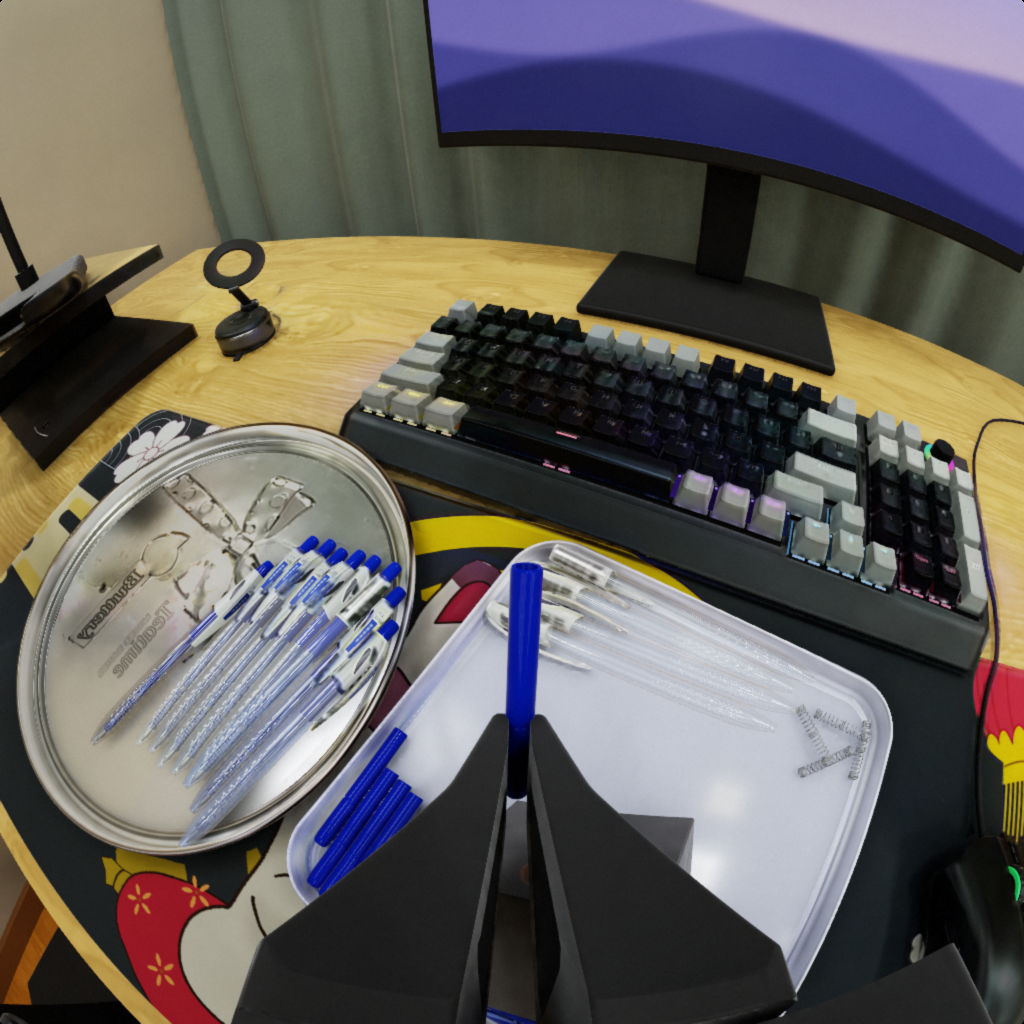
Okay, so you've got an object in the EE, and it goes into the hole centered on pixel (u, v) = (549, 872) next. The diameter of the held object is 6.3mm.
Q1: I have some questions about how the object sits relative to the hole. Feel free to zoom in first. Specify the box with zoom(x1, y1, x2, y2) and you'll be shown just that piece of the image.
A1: zoom(350, 650, 690, 990)
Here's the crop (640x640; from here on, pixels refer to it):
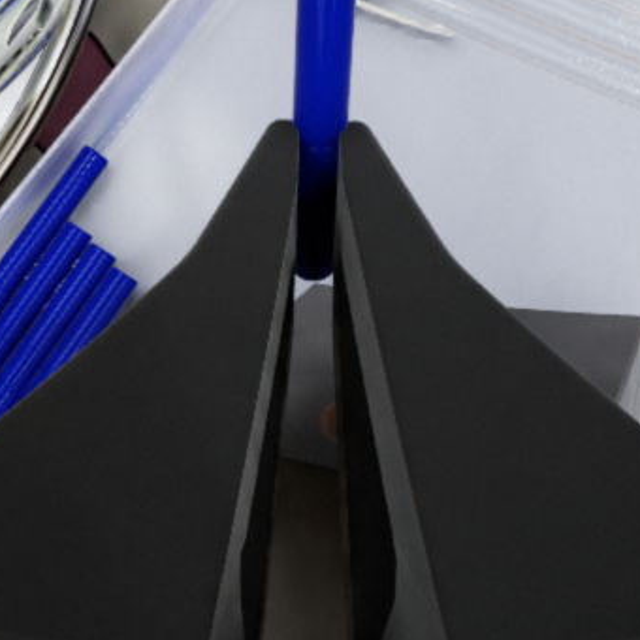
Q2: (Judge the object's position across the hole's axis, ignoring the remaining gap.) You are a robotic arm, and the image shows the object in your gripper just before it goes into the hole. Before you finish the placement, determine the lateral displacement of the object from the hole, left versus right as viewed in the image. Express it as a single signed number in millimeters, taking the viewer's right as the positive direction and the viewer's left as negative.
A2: -6.5 mm
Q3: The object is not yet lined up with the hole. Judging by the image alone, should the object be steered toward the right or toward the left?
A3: Toward the right
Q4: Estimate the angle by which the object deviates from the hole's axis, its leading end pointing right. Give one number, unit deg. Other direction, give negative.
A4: -5.3
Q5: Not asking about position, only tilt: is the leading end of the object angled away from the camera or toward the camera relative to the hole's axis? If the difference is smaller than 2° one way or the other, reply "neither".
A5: away
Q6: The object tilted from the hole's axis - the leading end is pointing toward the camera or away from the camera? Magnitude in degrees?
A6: away, 18.1°
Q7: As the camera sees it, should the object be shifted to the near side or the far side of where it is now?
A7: the near side
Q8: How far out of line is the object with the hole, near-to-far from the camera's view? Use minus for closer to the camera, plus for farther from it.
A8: +7.1 mm
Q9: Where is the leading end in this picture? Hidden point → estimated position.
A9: [312, 269]
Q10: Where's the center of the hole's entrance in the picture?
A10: [375, 418]
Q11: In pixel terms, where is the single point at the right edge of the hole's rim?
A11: [425, 414]
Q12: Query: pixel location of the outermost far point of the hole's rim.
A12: [372, 393]
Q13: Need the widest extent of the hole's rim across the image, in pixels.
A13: 100 px
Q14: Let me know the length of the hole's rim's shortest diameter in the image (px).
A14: 52 px
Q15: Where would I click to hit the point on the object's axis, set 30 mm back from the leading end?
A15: [322, 70]
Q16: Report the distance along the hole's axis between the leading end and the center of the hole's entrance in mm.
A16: 19.0 mm
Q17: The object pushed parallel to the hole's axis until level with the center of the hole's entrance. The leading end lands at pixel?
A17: [321, 392]
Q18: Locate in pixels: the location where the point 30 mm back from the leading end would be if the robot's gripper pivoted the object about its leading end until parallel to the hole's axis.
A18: [297, 41]
